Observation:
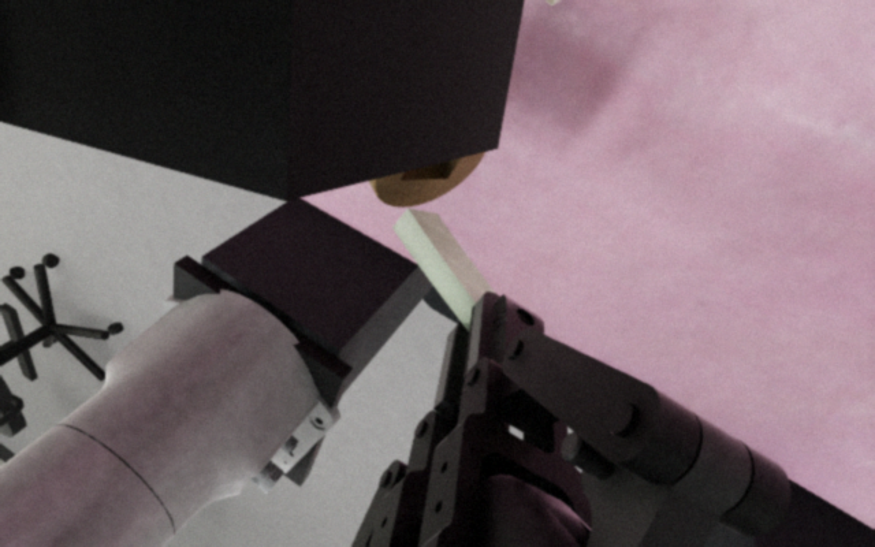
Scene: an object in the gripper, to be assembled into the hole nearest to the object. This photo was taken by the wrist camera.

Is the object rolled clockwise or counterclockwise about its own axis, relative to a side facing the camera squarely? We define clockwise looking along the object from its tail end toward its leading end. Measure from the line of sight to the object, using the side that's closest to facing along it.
counterclockwise

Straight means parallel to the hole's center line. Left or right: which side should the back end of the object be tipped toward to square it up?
Left

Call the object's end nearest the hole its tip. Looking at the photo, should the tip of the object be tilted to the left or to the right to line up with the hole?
To the right.

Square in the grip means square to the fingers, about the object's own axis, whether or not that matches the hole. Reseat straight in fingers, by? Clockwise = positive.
-8°

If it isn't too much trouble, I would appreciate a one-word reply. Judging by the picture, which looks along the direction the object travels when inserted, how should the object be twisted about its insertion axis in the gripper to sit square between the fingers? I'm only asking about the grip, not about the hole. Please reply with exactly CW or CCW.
CCW

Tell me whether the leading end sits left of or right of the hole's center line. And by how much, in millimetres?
16.7 mm left

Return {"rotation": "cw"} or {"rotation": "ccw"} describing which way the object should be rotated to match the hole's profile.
{"rotation": "ccw"}

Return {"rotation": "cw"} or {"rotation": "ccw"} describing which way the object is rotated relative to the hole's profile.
{"rotation": "cw"}

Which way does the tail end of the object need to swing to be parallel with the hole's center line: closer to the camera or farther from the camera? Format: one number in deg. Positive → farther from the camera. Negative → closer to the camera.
0
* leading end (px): [415, 220]
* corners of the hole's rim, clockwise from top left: [417, 150], [466, 150], [447, 178], [399, 180]
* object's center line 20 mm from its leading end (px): [445, 259]
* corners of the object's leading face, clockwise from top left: [407, 208], [437, 213], [422, 231], [392, 227]
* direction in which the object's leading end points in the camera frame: [-0.56, -0.74, 0.38]
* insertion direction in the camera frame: [-0.47, -0.80, 0.37]
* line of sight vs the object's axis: 62°
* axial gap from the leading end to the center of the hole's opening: 15.7 mm
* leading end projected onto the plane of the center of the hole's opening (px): [397, 189]
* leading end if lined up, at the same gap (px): [453, 196]
